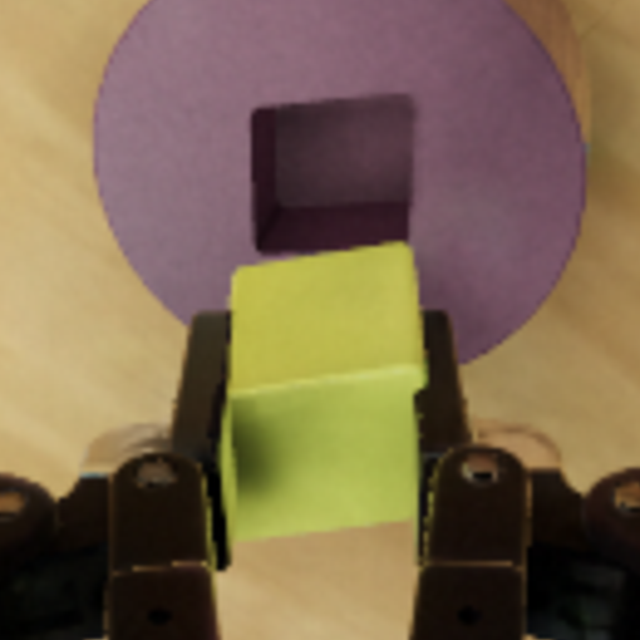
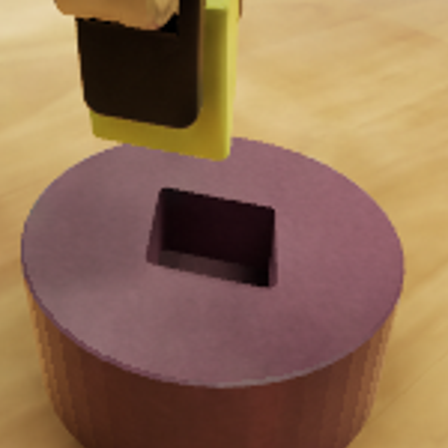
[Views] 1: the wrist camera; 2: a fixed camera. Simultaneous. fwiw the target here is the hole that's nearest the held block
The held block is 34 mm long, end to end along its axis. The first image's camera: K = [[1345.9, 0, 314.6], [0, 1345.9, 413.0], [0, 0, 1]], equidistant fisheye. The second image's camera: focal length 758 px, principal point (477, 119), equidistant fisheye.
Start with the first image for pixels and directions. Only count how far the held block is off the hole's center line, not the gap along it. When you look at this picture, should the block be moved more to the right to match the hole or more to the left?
left
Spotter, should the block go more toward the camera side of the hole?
Yes
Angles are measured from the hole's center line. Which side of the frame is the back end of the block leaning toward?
Right
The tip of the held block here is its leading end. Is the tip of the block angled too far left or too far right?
Too far left
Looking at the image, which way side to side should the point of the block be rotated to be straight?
Right
